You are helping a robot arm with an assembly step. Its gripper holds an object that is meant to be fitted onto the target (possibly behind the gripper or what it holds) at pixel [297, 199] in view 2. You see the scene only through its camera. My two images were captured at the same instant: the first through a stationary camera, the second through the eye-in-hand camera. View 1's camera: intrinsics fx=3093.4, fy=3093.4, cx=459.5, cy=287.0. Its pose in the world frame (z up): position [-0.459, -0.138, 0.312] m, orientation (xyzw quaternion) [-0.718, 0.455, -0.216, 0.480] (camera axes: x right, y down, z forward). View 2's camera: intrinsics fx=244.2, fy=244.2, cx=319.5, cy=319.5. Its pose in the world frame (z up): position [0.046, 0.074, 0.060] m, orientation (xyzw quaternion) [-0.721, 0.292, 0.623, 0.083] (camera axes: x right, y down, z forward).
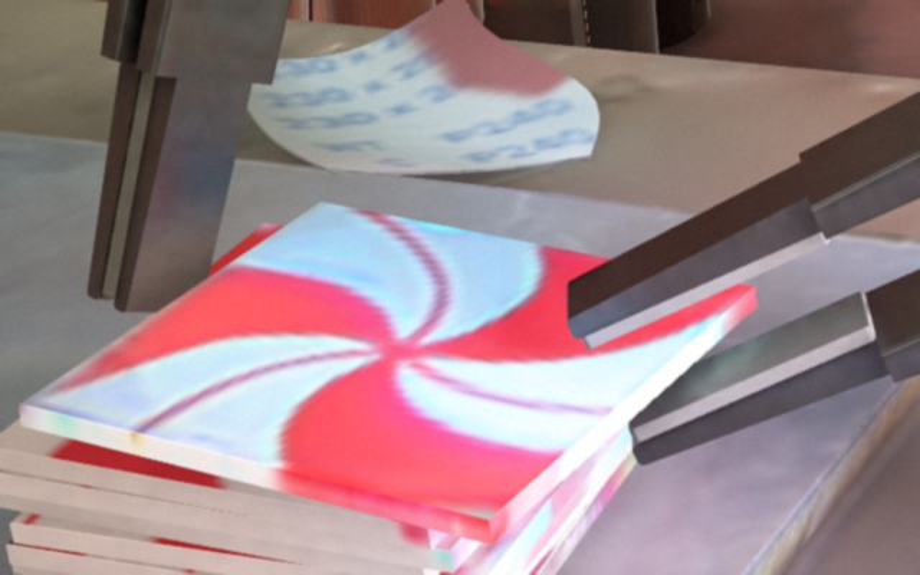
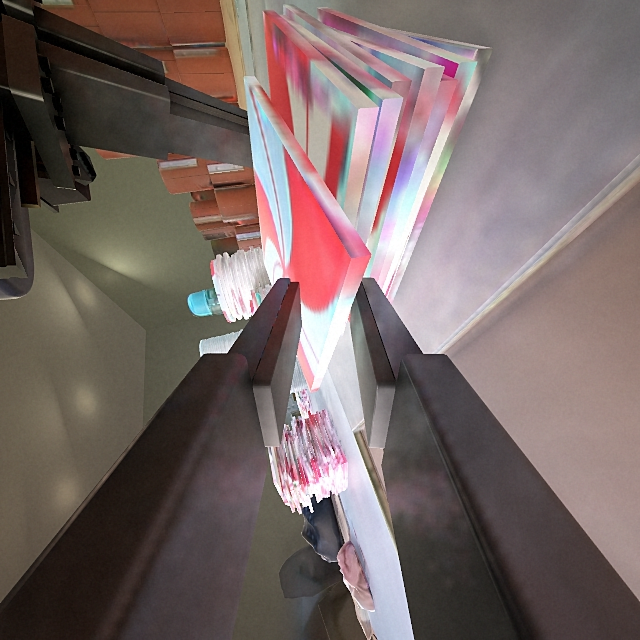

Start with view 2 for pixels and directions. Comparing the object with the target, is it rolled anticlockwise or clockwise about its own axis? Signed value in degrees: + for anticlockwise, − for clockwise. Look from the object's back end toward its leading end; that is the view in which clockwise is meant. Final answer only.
-1

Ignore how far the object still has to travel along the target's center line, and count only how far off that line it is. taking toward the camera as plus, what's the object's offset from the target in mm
+9.6 mm

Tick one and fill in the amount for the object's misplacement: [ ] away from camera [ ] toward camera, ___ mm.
Toward camera, 9.6 mm

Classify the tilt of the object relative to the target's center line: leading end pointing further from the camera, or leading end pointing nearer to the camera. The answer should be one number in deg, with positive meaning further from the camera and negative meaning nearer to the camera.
4

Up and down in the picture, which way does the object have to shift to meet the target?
Up

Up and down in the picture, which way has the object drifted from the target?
Down

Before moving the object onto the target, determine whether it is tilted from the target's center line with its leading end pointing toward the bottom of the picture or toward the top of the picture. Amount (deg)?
1° down
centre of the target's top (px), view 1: (337, 358)
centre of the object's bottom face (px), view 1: (397, 365)
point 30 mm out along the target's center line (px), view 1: (314, 221)
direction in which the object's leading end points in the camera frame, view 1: [0.06, 0.90, 0.43]
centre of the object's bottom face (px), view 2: (291, 260)
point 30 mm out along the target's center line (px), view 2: (233, 208)
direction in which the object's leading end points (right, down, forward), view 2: [0.93, -0.25, 0.28]
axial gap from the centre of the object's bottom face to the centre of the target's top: 9.9 mm
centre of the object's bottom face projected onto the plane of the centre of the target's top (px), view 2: (312, 256)
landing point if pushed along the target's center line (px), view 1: (404, 411)
